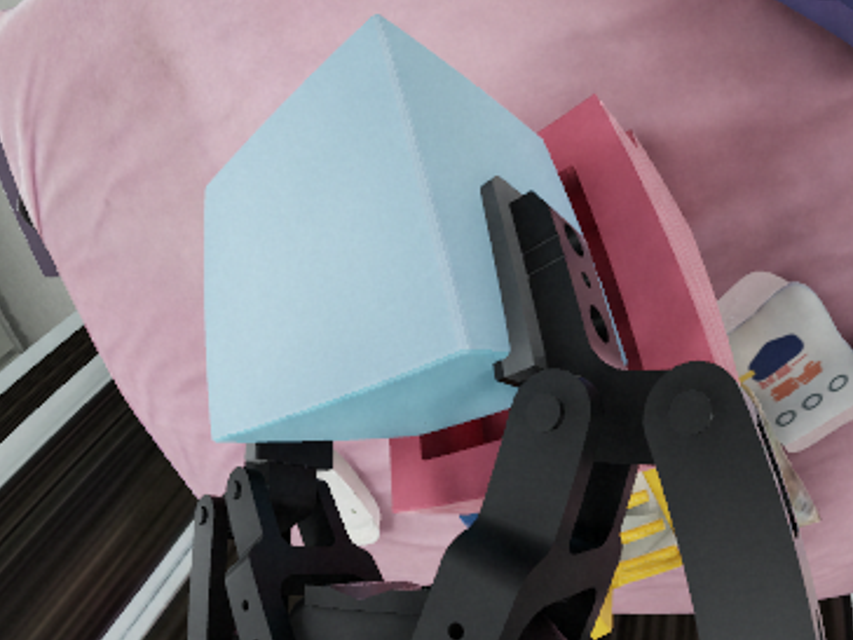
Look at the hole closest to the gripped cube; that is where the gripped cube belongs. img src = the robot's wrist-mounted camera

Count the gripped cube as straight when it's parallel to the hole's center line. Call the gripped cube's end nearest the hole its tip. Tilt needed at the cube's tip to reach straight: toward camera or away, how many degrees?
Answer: Toward, 8°

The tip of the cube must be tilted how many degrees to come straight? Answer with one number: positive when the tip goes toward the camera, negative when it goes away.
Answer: +8°

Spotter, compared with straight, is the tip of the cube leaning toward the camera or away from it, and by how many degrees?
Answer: Away from the camera, 8°

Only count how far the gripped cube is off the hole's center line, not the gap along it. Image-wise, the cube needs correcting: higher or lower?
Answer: Lower

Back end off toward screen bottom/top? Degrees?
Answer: Toward screen bottom, 7°

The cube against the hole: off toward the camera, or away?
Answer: away

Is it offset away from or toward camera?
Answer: Away
